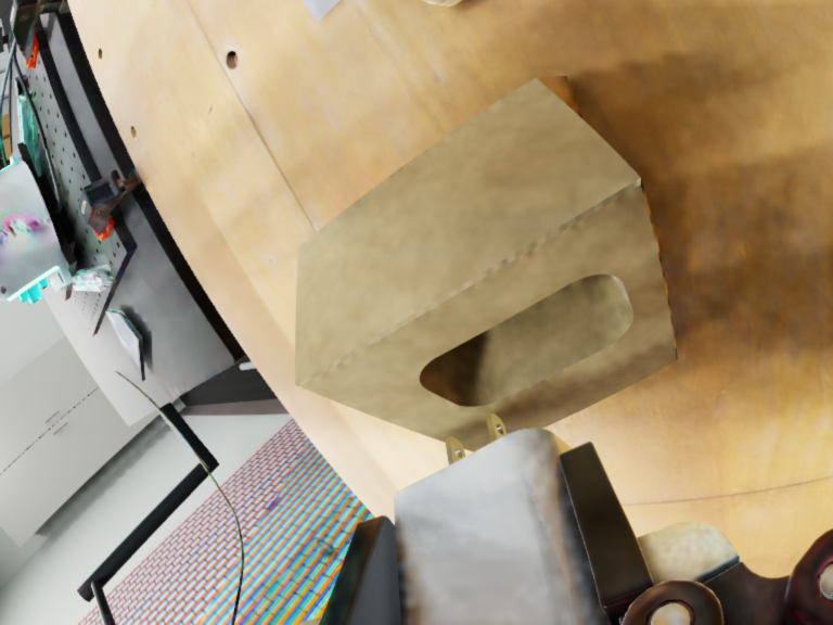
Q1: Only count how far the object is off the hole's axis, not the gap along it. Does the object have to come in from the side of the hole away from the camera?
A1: Yes
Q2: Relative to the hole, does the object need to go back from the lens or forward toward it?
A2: Forward toward the lens, 27 mm.
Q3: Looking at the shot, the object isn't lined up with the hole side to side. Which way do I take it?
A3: Right
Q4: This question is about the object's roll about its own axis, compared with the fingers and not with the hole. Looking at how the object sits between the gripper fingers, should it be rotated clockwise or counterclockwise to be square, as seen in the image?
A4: Clockwise
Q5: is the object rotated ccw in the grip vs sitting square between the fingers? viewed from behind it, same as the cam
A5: yes
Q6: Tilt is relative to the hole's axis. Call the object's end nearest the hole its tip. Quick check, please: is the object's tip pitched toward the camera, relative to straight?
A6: No
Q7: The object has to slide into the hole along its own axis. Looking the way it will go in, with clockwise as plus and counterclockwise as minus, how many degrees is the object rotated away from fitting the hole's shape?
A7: -4°
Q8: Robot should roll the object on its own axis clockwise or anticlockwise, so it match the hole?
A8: clockwise
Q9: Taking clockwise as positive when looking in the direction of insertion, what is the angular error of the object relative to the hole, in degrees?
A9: -4°
